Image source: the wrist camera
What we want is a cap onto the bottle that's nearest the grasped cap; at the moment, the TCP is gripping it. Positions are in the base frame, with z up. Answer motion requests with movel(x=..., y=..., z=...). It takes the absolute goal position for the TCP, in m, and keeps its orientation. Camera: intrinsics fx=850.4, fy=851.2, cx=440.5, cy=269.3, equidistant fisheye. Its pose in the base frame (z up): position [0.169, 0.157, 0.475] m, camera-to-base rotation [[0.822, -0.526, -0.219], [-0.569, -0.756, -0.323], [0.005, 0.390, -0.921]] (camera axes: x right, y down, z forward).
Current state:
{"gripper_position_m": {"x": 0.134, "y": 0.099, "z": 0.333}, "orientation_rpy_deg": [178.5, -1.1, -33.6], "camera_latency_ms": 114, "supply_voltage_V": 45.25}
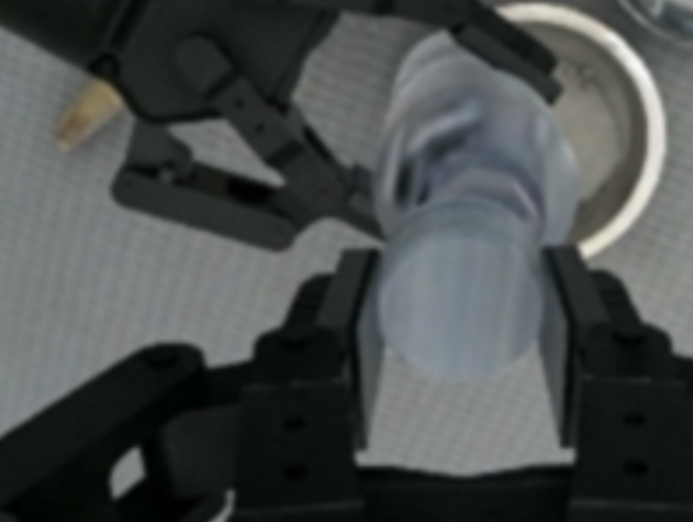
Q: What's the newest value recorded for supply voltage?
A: 45.25 V
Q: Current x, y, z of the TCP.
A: {"x": 0.134, "y": 0.099, "z": 0.333}
